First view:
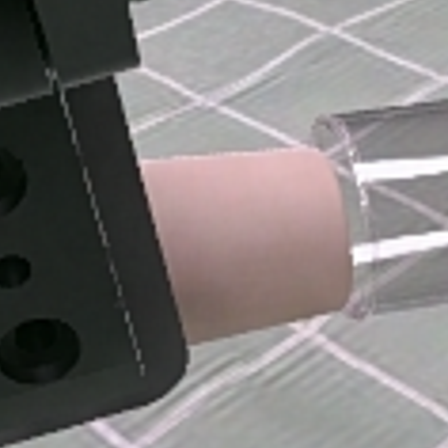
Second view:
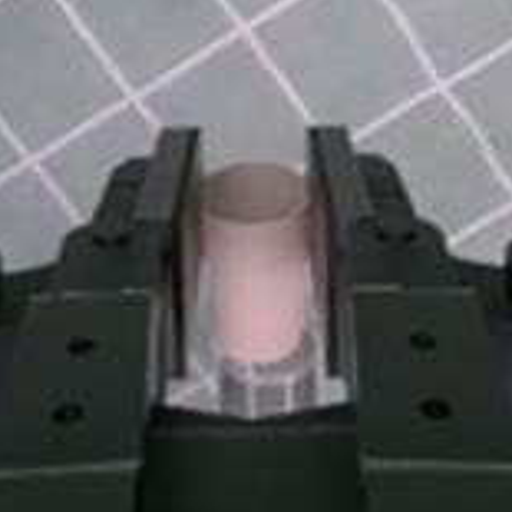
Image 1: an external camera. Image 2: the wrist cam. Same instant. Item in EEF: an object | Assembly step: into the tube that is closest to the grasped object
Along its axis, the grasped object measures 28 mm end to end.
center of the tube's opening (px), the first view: [334, 217]
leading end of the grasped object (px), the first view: [331, 227]
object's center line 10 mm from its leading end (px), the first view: [226, 244]
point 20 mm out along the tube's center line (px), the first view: [125, 247]
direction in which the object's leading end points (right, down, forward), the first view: [0.98, -0.14, 0.12]
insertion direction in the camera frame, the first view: [0.98, -0.12, 0.13]
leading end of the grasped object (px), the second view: [257, 332]
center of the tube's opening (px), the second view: [268, 335]
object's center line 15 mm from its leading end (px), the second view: [256, 257]
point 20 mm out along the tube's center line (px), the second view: [266, 236]
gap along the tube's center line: 0.9 mm
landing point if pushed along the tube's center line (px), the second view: [257, 336]
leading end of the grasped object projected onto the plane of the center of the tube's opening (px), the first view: [340, 226]

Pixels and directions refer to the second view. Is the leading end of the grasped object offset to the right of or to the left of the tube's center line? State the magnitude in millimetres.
left, 1.8 mm
